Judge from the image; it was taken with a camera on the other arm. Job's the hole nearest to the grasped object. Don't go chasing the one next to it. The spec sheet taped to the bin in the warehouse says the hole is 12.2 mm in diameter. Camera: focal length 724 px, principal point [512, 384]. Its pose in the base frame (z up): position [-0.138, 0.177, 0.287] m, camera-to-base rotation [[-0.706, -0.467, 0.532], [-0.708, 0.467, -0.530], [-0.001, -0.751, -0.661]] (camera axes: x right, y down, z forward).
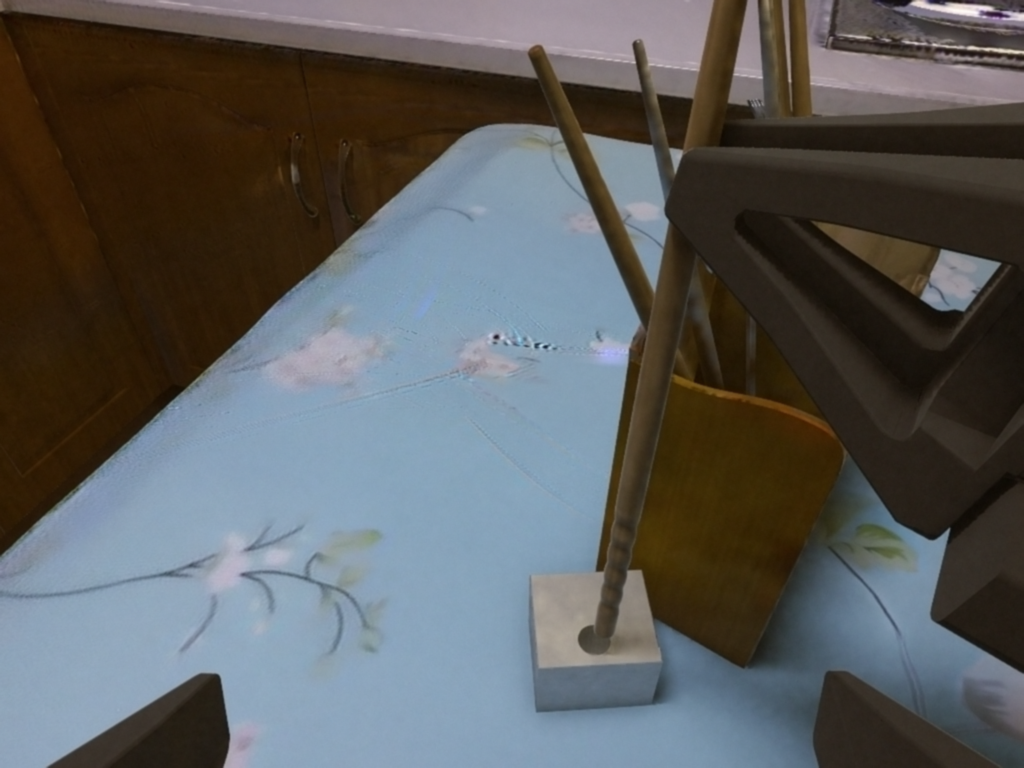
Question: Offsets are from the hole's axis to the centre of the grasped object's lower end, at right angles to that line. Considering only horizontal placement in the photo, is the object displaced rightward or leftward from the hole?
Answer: It's displaced rightward.

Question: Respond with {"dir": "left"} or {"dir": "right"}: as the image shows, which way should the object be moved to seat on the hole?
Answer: {"dir": "left"}

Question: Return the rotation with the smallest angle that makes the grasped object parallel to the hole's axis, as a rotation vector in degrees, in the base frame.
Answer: [0, 1, 0]

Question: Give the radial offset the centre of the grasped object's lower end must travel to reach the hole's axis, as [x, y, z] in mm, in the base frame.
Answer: [3.9, -0.5, 0.0]

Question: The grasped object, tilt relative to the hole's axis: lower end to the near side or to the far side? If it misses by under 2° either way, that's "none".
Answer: none

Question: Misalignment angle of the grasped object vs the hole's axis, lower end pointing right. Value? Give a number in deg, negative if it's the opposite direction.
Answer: -1

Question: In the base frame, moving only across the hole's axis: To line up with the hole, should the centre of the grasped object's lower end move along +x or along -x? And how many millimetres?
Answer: 3.9 mm +x

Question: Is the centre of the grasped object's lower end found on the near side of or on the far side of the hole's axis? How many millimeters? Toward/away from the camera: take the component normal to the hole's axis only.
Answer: 2.5 mm to the near side

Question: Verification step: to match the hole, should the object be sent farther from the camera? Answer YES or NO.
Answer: YES
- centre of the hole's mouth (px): [594, 639]
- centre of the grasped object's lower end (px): [604, 630]
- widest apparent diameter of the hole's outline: 33 px
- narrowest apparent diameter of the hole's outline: 30 px
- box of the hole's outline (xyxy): [577, 625, 610, 655]
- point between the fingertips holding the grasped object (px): [686, 168]
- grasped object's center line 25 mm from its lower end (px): [611, 592]
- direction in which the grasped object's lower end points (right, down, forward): [-0.02, 0.74, 0.67]
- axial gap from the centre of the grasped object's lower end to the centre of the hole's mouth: 12.2 mm
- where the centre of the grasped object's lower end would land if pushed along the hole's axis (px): [601, 647]
